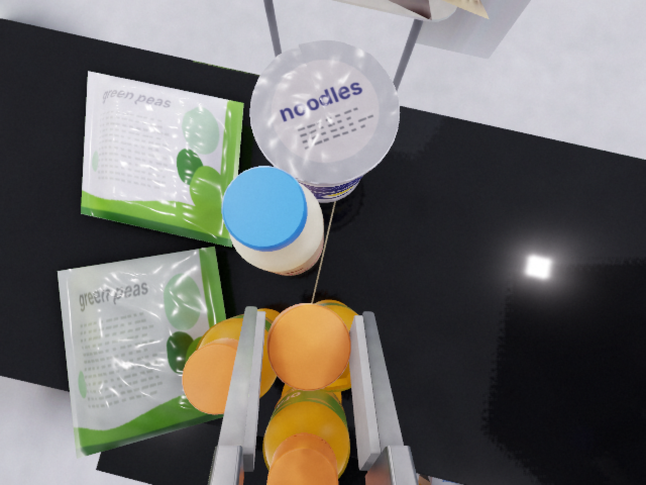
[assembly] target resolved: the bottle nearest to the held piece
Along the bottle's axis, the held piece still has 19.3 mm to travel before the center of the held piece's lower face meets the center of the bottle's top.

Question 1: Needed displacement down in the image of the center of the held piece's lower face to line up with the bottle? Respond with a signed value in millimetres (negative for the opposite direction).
+11
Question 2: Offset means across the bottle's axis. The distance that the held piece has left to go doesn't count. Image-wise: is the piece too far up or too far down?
Too far up
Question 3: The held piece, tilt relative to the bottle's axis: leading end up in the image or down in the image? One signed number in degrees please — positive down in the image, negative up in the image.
+2
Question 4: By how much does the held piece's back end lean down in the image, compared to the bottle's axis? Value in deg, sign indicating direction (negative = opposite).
-2
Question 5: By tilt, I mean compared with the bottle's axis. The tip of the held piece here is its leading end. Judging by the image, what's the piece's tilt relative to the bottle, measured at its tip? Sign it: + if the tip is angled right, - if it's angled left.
-8°
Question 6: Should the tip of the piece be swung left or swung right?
It should be swung right.
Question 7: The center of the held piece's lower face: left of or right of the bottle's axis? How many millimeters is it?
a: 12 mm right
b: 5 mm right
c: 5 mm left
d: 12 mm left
d
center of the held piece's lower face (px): (305, 342)
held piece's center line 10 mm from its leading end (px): (308, 344)
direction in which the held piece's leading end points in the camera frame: [-0.14, 0.15, 0.98]
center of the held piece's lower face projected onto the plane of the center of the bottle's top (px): (307, 336)
